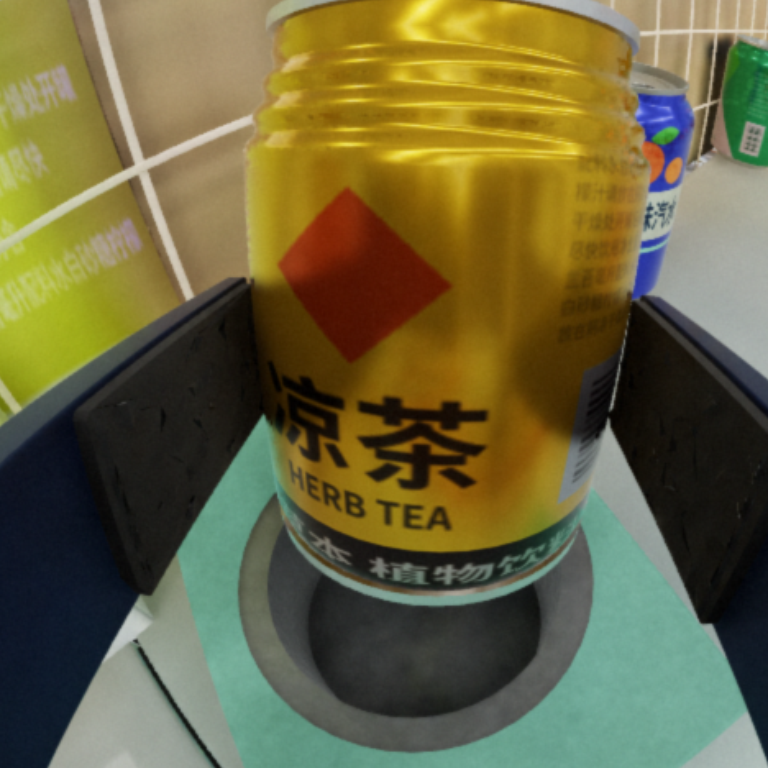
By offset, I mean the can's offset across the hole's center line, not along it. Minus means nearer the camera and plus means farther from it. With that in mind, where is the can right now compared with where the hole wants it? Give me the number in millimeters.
+10.5 mm

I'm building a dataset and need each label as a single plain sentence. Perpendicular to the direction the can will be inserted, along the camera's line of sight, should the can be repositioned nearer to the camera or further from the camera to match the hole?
It should be repositioned nearer to the camera.

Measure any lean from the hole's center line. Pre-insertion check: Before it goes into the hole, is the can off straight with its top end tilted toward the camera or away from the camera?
Its top end is tilted 19° away from the camera.

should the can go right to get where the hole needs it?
no

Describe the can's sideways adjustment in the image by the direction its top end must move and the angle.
Left, 8°

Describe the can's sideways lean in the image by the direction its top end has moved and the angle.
Right, 8°
